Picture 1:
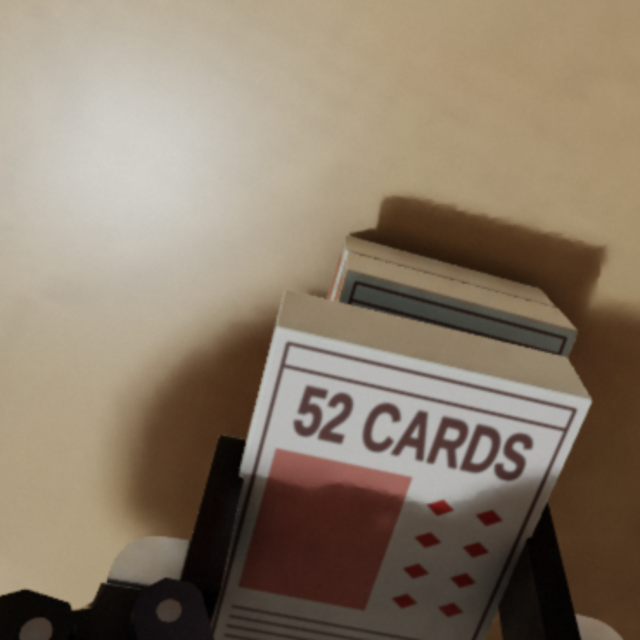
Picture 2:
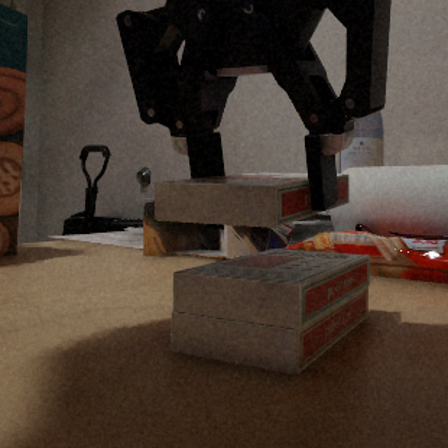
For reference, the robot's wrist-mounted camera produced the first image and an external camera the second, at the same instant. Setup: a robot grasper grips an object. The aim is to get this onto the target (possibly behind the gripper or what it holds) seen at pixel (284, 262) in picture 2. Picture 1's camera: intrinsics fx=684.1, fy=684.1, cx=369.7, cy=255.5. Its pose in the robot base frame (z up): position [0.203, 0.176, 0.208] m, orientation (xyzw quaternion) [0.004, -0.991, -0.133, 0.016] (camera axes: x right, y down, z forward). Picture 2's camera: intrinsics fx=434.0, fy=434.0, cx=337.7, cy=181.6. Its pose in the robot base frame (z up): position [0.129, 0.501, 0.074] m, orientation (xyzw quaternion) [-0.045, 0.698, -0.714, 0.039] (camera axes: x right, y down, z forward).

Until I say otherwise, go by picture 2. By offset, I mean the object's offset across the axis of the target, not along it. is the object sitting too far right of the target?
no

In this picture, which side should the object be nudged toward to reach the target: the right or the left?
It should be nudged toward the right.

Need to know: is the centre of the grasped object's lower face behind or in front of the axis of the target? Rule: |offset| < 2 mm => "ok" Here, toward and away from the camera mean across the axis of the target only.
Behind

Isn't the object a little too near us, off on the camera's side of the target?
No

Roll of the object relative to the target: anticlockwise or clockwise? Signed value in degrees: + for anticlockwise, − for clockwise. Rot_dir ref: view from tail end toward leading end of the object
+1

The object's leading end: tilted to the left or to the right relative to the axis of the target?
Right

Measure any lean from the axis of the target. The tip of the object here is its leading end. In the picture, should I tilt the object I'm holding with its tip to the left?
Yes

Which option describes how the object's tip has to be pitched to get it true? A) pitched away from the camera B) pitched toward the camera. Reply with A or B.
B

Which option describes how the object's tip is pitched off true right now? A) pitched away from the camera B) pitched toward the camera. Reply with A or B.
A
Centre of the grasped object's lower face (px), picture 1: (374, 485)
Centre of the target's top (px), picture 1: (415, 446)
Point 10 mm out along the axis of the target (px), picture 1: (419, 466)
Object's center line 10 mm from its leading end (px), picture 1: (376, 514)
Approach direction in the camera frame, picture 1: [-0.03, -0.26, 0.96]
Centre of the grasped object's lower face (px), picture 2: (264, 211)
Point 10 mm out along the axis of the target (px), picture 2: (284, 242)
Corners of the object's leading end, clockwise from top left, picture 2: (154, 220), (257, 200), (349, 203), (275, 228)
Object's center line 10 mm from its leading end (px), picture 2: (264, 192)
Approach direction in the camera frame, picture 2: [-0.01, 1.00, -0.02]
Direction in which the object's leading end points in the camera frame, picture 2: [0.01, 1.00, 0.07]
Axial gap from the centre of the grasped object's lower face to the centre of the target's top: 26.3 mm
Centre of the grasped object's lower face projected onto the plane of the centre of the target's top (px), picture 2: (263, 259)
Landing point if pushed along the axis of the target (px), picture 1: (371, 429)

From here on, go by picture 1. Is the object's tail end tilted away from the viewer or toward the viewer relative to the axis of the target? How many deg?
Away, 5 degrees

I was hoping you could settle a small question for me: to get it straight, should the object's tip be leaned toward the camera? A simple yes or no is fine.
No
